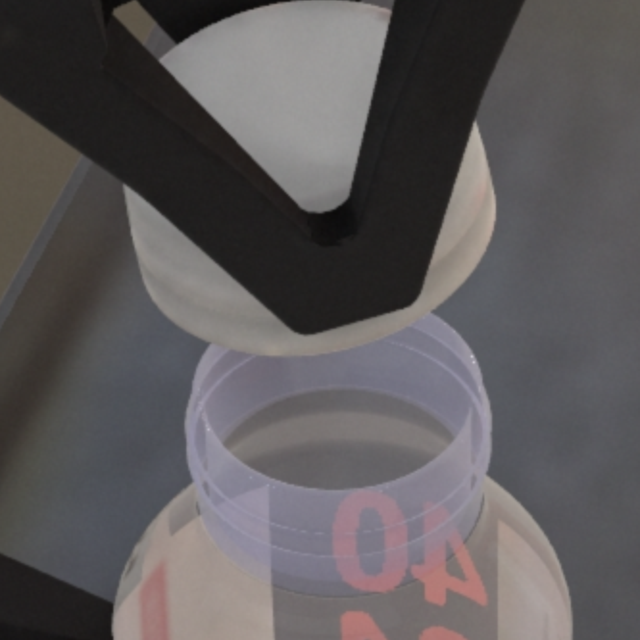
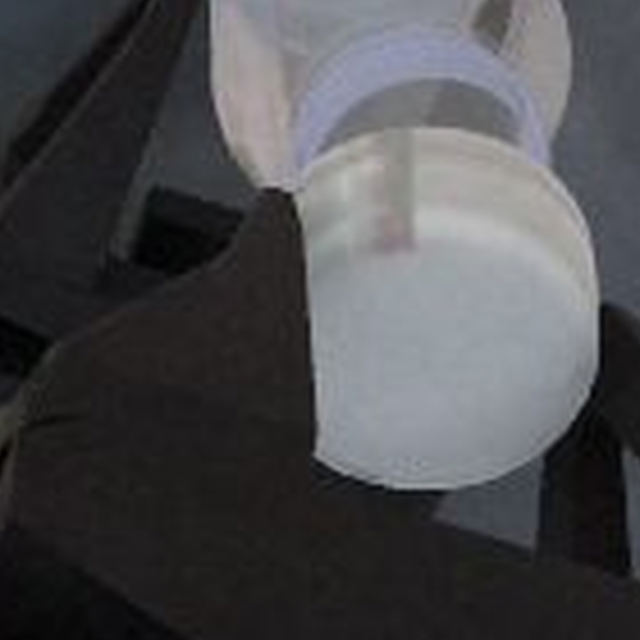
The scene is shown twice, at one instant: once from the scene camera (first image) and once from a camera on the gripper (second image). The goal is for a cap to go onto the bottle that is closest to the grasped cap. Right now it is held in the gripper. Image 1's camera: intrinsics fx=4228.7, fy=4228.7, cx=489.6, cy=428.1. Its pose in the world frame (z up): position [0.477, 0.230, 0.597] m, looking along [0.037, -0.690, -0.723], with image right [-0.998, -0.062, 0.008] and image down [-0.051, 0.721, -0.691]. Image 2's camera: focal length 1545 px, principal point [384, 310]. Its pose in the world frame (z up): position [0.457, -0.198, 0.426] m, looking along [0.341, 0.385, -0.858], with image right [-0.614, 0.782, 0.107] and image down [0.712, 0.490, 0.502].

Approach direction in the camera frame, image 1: [-0.01, 0.69, 0.72]
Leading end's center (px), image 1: [318, 236]
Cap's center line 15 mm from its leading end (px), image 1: [295, 139]
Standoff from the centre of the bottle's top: 22.3 mm
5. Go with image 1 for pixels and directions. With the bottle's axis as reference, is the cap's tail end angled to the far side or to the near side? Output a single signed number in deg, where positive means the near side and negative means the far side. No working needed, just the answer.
-2
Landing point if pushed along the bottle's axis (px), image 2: [402, 189]
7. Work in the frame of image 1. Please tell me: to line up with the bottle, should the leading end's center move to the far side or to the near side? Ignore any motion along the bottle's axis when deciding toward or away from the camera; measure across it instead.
Near side
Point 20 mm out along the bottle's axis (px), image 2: [447, 258]
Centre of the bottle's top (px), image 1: [337, 388]
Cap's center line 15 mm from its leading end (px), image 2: [425, 341]
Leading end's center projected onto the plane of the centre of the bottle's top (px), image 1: [322, 372]
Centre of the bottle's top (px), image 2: [426, 189]
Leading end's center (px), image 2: [423, 267]
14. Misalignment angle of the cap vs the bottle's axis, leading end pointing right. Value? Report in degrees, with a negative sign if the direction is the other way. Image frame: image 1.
9
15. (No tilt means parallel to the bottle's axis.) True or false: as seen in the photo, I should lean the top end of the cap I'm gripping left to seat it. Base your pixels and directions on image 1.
False
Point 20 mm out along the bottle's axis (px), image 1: [334, 268]
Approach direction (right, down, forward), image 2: [-0.11, -0.50, 0.86]
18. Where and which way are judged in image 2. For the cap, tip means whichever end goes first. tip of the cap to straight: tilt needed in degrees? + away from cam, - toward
+4°
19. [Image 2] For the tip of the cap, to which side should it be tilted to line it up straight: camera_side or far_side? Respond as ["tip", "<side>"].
["tip", "far_side"]
